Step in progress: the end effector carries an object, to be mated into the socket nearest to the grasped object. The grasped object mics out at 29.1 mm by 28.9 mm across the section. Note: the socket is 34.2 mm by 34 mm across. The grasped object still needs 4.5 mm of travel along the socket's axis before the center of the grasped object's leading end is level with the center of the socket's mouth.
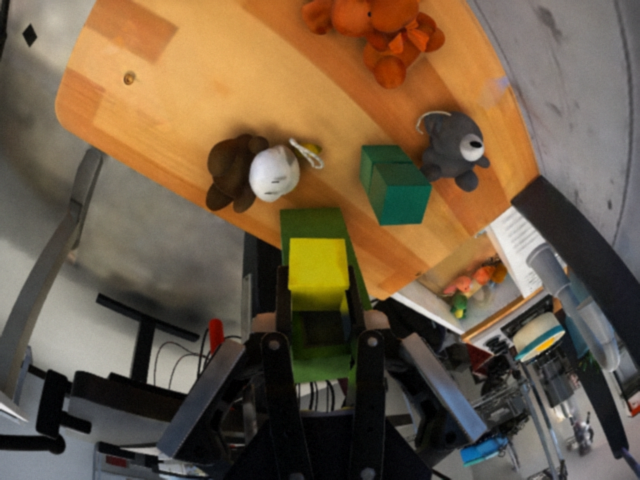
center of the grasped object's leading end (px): [315, 288]
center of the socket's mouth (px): [333, 315]
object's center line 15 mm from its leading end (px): [316, 275]
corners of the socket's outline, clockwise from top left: [299, 294], [355, 289], [369, 338], [306, 345]
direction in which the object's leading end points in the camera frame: [-0.06, 0.62, 0.78]
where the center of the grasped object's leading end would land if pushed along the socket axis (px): [315, 293]
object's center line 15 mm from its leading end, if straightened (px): [317, 272]
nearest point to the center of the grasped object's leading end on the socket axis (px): [333, 311]
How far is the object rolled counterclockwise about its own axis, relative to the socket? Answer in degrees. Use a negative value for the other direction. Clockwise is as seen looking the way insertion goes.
-6
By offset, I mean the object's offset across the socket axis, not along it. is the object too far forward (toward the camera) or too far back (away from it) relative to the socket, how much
too far back, 14.2 mm
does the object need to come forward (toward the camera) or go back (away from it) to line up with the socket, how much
forward, 14.2 mm
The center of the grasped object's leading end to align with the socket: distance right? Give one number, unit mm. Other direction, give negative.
12.0
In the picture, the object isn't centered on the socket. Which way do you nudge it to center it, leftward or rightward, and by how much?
Rightward, 12.0 mm
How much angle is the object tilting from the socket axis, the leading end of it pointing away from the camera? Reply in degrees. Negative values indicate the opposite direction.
9
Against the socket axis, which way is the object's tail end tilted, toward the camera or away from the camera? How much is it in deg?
9° toward
